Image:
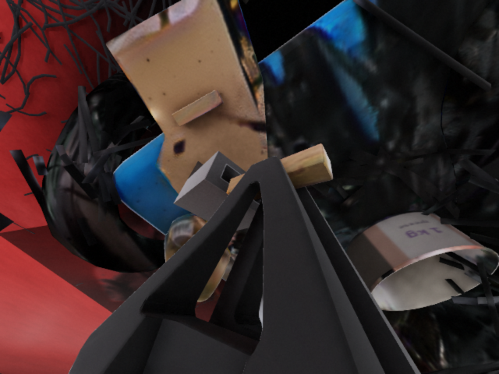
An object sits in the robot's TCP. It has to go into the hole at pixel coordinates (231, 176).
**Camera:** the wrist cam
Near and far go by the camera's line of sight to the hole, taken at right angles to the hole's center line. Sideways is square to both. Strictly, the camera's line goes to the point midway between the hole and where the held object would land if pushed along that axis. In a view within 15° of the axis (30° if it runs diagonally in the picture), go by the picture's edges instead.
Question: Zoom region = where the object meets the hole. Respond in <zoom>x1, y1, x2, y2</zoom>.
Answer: <zoom>190, 120, 310, 240</zoom>
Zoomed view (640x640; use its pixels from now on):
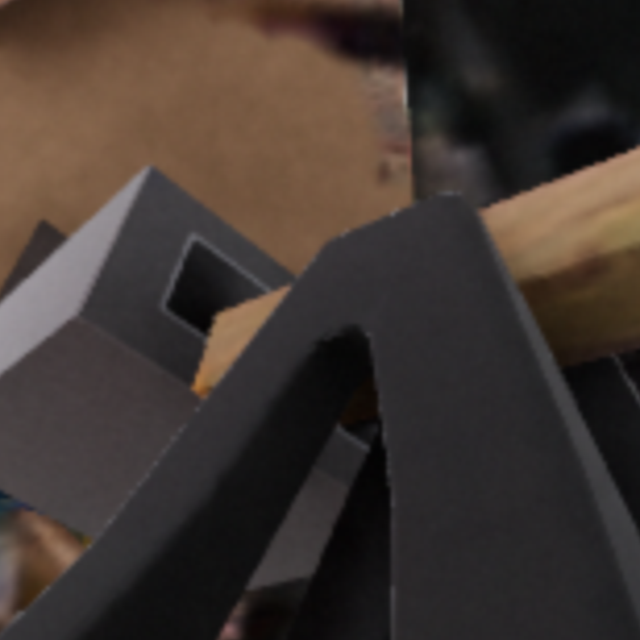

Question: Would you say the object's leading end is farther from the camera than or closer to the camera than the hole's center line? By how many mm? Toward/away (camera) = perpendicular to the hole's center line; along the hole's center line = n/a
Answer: 9 mm closer

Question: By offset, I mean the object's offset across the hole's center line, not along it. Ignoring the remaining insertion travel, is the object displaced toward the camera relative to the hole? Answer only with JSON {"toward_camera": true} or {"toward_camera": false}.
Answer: {"toward_camera": true}

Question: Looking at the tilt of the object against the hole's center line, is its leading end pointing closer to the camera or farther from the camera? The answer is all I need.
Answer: Closer

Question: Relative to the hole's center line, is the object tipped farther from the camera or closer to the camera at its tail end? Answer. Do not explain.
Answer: Farther

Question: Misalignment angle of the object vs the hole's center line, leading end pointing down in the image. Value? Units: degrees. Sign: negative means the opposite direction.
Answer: -8.0

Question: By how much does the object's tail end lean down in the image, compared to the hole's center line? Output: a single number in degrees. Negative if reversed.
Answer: 8.0
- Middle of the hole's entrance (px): [221, 300]
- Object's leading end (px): [238, 380]
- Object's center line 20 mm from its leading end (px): [399, 327]
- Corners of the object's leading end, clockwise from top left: [214, 311], [281, 371], [261, 447], [188, 390]
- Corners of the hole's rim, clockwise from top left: [194, 237], [271, 294], [248, 365], [164, 307]
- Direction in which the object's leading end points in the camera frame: [-0.78, 0.25, 0.58]
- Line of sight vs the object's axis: 49.3 degrees
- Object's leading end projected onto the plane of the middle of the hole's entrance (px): [207, 396]
